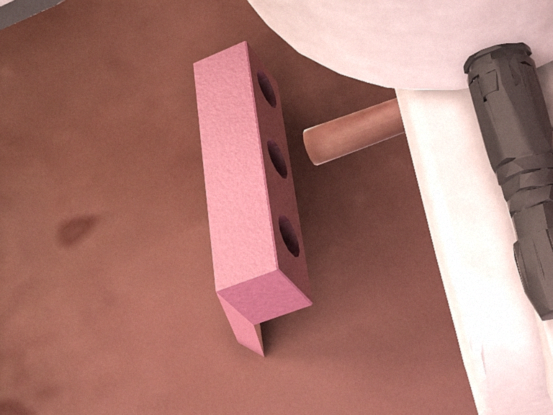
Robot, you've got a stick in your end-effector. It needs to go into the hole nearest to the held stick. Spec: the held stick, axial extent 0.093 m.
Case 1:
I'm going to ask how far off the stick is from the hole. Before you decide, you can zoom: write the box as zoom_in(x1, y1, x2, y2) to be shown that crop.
zoom_in(230, 80, 410, 260)
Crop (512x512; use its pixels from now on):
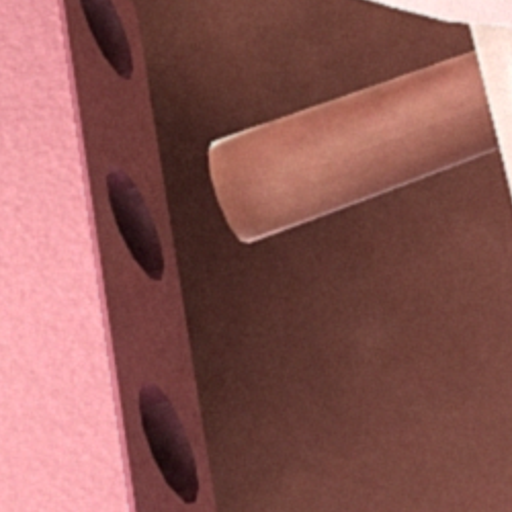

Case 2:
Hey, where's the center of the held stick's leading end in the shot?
(230, 192)

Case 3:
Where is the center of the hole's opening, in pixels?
(135, 222)

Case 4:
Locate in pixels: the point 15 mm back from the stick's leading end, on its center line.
(356, 150)

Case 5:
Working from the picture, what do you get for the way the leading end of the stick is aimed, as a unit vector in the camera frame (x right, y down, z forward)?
[-0.90, 0.29, 0.32]

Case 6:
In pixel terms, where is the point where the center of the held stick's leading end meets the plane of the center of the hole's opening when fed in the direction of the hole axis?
(139, 228)

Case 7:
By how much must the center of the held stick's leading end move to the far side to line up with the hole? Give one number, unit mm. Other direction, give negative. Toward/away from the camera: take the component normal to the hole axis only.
-0.5

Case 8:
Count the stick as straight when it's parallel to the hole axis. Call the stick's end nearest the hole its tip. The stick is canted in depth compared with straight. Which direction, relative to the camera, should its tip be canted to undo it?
Toward the camera

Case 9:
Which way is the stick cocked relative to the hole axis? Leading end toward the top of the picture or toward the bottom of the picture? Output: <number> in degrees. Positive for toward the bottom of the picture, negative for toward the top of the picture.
-3

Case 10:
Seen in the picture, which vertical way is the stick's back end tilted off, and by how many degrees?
Down, 3°
